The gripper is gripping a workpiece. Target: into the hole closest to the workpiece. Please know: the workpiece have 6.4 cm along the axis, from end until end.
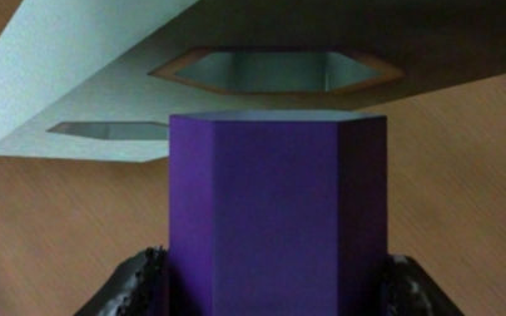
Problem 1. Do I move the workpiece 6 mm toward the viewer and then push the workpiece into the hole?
No. That move goes the wrong way. Swing the workpiece's rear end 12° toward the viewer, pivoting on its leading end. Shift the workpiece 6 mm away from the viewer. Then slide it straight in.
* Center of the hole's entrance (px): [277, 74]
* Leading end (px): [277, 114]
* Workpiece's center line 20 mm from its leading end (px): [277, 267]
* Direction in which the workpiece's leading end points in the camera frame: [0.00, -1.00, 0.01]
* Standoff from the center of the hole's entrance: 7 mm
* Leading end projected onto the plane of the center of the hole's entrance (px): [277, 64]
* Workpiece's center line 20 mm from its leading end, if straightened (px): [277, 273]
